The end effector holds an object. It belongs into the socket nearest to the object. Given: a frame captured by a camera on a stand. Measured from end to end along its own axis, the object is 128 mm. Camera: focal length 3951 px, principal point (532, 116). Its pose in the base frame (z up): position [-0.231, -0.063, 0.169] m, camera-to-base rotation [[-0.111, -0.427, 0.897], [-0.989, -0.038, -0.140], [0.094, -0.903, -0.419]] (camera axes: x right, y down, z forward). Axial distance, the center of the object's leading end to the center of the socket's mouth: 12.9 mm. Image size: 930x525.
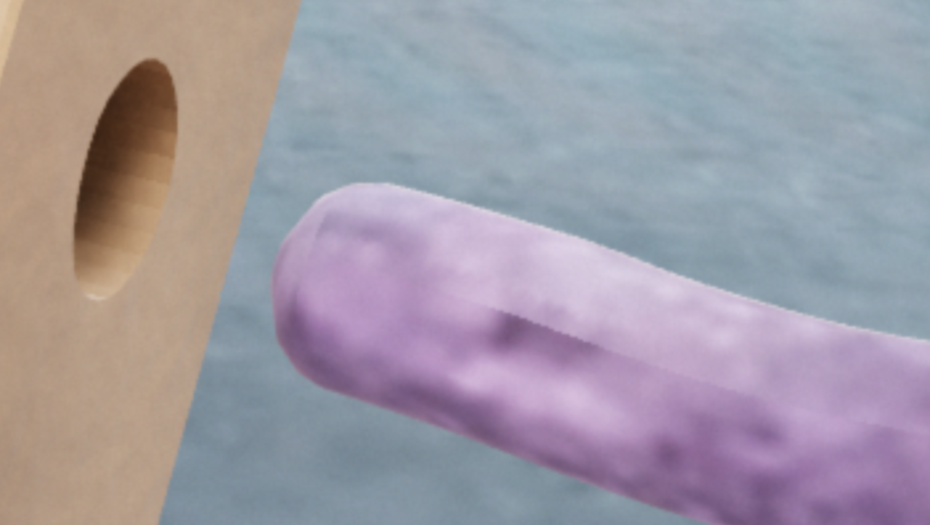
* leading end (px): (285, 261)
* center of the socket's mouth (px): (126, 180)
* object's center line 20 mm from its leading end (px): (553, 348)
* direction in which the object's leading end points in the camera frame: [-0.91, -0.28, 0.29]
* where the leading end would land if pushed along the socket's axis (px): (113, 219)
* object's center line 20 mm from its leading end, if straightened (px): (561, 328)
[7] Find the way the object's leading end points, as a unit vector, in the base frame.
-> [0.48, 0.87, 0.05]
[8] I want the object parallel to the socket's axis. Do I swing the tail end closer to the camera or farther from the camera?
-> farther
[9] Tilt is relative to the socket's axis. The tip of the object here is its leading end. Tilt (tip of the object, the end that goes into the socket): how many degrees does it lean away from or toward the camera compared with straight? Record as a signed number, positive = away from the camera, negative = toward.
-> 2°
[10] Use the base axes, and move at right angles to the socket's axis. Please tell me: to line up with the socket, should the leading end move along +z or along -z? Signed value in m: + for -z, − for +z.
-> -0.0021
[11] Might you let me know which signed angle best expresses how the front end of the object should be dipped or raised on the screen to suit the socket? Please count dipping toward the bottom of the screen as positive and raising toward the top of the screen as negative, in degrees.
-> +4°
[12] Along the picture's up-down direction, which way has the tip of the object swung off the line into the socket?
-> Upward
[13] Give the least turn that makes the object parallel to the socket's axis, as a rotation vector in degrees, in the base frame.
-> [-2, 1, 4]
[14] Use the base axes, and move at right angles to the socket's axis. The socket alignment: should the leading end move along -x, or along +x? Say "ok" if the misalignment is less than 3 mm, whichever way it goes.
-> ok
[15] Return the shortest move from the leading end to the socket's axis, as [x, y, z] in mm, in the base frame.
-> [1.7, -0.8, 2.1]
